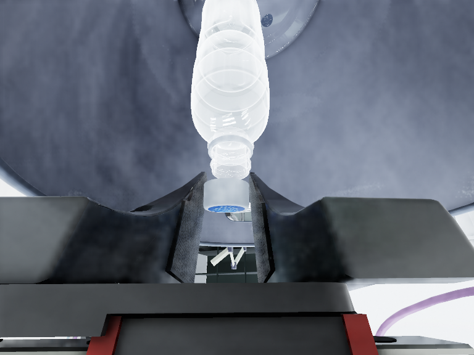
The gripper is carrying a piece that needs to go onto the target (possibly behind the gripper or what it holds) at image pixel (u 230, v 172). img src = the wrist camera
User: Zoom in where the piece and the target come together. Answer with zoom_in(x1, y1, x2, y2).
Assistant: zoom_in(190, 130, 290, 230)
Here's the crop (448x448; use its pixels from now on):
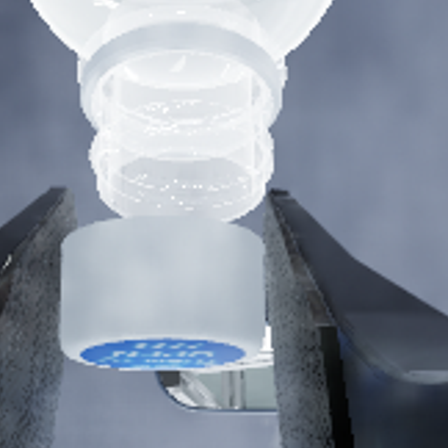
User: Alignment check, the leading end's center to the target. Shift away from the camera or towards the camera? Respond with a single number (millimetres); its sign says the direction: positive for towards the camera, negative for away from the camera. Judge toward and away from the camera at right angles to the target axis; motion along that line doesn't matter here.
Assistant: 9.1
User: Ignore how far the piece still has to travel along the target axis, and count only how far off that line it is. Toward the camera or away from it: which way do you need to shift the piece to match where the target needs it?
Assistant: Toward
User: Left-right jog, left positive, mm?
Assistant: -2.8 mm
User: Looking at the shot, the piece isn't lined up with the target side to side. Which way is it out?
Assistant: Left
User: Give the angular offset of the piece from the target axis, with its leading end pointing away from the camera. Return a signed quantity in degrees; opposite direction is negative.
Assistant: -8
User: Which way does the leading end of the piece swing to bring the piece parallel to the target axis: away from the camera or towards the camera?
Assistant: away
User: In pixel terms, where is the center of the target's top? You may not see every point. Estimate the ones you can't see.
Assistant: [181, 191]
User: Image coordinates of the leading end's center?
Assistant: [163, 248]
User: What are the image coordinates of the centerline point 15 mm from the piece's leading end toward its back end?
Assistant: [163, 345]
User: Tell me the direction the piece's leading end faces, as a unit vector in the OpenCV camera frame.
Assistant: [-0.02, -0.94, 0.34]
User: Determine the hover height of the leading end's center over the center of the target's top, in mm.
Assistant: 4.9 mm
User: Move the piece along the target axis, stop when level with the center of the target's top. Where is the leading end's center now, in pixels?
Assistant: [163, 220]
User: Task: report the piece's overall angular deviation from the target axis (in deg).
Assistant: 8 deg
